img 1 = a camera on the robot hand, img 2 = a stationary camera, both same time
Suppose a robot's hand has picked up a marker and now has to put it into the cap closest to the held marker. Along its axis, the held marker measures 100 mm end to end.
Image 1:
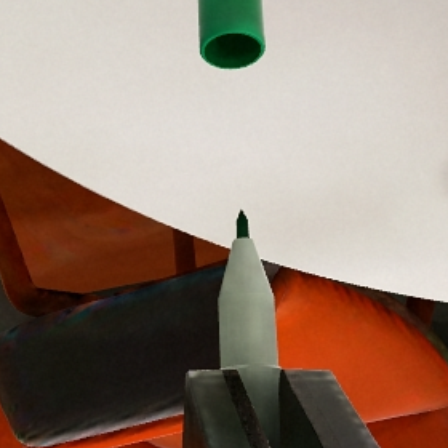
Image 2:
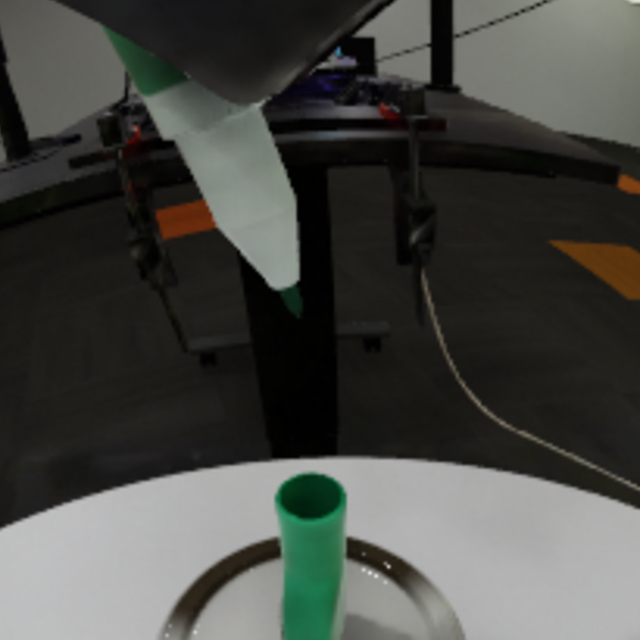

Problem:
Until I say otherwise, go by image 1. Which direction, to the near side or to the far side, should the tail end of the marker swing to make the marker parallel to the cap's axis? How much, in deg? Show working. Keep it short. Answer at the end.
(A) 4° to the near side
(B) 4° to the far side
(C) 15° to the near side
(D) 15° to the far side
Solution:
If it were straight, the marker would be seen about 60° from end-on
It's seen about 75° from end-on
Its tail end leans 75 - 60 = 15° to the far side, so its leading end points to the near side
Final answer: C

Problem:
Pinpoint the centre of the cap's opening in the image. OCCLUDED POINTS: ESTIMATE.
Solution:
(232, 50)

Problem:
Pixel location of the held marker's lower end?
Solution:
(241, 207)

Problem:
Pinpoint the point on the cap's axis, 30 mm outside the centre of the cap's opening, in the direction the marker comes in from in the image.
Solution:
(240, 210)

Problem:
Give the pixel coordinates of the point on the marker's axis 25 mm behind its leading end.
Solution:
(249, 371)

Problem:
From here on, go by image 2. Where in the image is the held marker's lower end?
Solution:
(300, 319)

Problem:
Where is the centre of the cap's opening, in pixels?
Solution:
(310, 495)

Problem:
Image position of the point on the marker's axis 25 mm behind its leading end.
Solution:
(214, 118)

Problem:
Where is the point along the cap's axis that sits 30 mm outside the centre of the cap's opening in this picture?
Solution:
(298, 317)

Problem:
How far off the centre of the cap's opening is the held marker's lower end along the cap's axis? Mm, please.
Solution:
29.7 mm

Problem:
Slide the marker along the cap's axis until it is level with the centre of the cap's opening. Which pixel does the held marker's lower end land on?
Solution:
(311, 496)

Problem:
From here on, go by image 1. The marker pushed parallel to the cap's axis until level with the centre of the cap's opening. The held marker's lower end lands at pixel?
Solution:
(233, 50)

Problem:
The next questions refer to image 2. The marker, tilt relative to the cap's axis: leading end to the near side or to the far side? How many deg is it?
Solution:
0°
